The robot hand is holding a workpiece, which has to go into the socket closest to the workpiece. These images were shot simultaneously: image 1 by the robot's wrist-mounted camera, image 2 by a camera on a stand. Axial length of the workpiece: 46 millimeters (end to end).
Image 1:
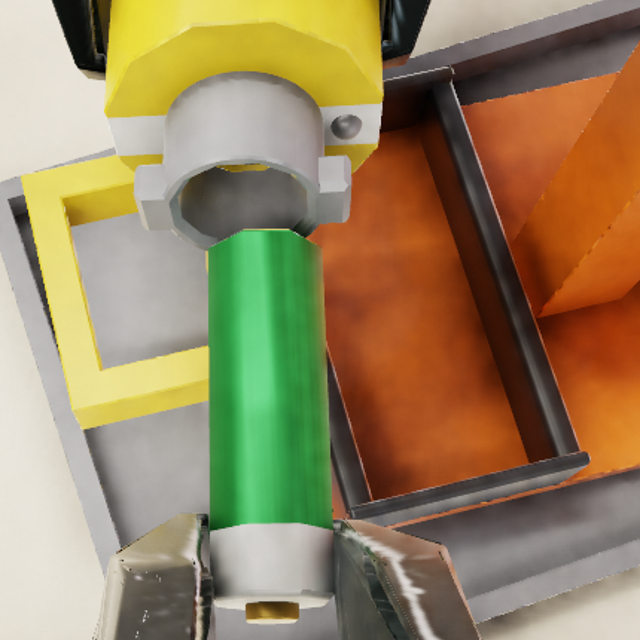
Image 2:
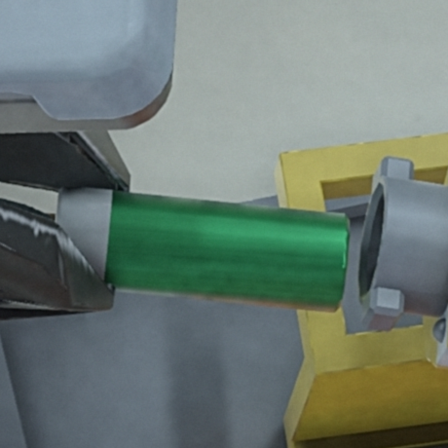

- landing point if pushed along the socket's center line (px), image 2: (363, 266)
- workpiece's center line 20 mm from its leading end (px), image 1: (267, 405)
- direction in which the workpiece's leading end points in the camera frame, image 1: [-0.01, -0.97, 0.23]
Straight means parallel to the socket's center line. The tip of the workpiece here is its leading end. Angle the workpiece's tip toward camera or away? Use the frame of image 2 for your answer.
away
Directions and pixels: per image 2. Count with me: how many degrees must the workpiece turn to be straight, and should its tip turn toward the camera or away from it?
4 degrees, away from the camera.
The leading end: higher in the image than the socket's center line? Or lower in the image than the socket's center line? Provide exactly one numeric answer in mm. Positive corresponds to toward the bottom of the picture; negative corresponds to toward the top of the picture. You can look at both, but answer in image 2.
4
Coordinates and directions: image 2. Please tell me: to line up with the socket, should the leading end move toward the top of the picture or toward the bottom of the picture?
up
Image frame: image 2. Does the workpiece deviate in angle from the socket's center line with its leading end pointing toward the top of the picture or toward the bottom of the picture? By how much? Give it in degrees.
3° up
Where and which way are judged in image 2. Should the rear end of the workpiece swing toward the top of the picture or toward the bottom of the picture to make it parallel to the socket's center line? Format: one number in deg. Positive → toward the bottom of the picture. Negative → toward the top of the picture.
-3
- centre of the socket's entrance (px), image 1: (242, 211)
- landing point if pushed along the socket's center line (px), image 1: (263, 233)
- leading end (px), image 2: (344, 263)
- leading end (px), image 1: (263, 254)
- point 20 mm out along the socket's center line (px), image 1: (241, 359)
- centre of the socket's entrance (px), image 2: (371, 240)
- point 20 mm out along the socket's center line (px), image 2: (241, 220)
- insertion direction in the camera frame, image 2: [0.97, 0.15, 0.17]
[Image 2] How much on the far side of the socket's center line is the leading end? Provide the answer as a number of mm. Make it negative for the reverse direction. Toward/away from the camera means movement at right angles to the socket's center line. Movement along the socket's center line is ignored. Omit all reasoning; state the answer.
3
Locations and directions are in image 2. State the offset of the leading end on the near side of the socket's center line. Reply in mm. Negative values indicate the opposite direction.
-3
